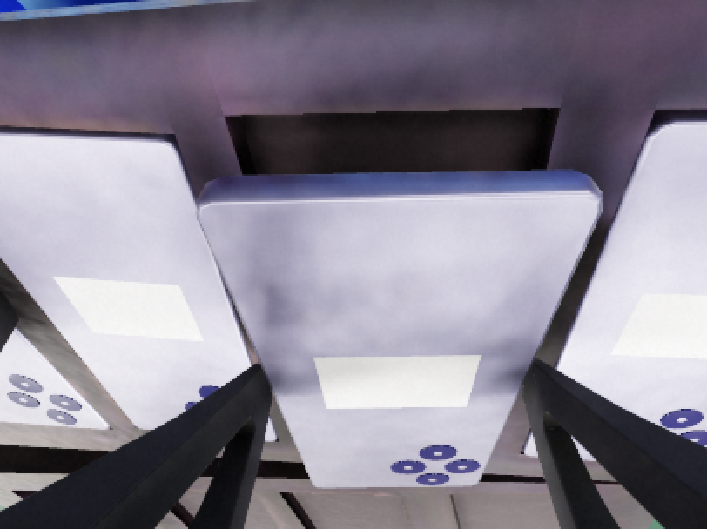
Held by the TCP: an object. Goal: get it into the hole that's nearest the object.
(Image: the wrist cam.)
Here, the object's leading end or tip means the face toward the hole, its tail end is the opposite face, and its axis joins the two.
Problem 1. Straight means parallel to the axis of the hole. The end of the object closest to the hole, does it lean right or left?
It leans left.

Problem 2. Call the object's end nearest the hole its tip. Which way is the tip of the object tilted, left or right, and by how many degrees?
Left, 5.5 degrees

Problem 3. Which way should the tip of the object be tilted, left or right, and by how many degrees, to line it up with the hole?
Right, 5.5 degrees

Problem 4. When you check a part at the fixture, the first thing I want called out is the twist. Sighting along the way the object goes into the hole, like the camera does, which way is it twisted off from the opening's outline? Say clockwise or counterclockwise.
clockwise

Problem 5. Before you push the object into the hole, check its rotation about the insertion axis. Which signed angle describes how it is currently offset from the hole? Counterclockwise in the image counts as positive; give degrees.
-2.4°

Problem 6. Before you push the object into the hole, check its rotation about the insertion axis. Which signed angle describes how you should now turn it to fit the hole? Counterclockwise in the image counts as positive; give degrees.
+2.4°

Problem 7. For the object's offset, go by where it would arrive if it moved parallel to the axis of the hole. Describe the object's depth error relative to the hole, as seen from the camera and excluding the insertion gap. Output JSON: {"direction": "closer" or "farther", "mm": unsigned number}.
{"direction": "farther", "mm": 3.1}

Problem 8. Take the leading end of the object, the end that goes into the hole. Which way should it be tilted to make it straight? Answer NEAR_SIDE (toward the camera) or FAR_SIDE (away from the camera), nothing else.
FAR_SIDE

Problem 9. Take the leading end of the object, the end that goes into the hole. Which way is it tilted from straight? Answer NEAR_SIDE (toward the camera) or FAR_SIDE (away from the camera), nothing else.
NEAR_SIDE

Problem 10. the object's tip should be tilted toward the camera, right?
no
